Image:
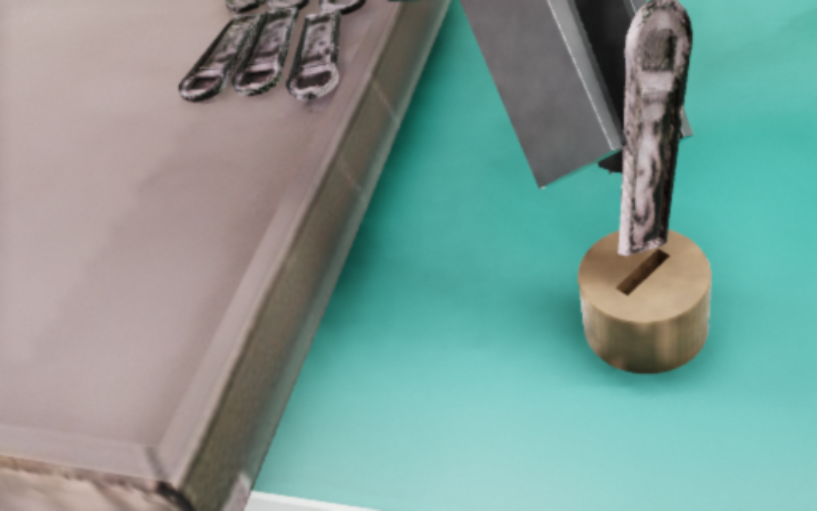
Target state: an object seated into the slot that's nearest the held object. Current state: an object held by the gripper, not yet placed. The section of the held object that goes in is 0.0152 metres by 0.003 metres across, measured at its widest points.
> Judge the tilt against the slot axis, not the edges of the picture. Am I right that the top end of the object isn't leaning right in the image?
No

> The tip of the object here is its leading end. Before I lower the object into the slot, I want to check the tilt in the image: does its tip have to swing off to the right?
Yes

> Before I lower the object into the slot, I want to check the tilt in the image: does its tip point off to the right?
No

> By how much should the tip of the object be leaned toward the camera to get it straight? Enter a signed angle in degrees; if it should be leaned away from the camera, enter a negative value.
-31°
